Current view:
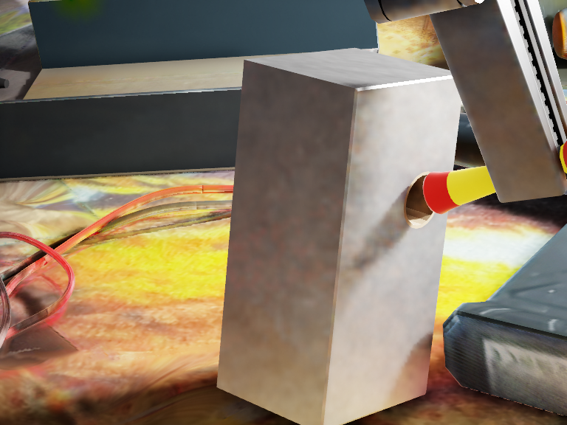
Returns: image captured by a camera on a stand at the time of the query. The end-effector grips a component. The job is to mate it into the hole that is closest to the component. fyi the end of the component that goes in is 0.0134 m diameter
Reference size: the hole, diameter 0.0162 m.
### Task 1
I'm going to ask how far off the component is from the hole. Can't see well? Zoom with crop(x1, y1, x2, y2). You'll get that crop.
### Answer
crop(370, 130, 510, 270)
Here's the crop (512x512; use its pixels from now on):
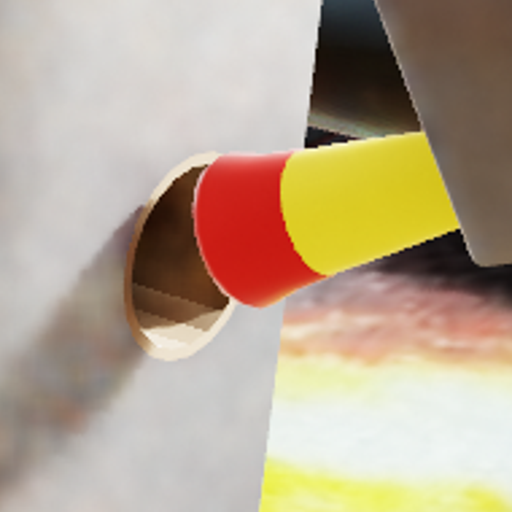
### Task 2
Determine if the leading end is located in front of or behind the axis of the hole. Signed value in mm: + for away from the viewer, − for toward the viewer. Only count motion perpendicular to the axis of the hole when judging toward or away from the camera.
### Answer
-2
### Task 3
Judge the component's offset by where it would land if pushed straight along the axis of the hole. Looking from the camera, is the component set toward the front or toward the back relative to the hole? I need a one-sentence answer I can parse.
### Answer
It is set toward the front.
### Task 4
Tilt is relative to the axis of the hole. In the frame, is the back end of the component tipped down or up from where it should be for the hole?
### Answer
up
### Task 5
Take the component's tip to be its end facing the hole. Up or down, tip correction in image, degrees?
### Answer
Up 27°
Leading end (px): (227, 235)
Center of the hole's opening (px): (190, 256)
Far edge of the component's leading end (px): (270, 248)
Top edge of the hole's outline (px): (219, 164)
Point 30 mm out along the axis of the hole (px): (477, 344)
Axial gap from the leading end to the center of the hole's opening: 5 mm
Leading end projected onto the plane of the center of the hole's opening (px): (185, 222)
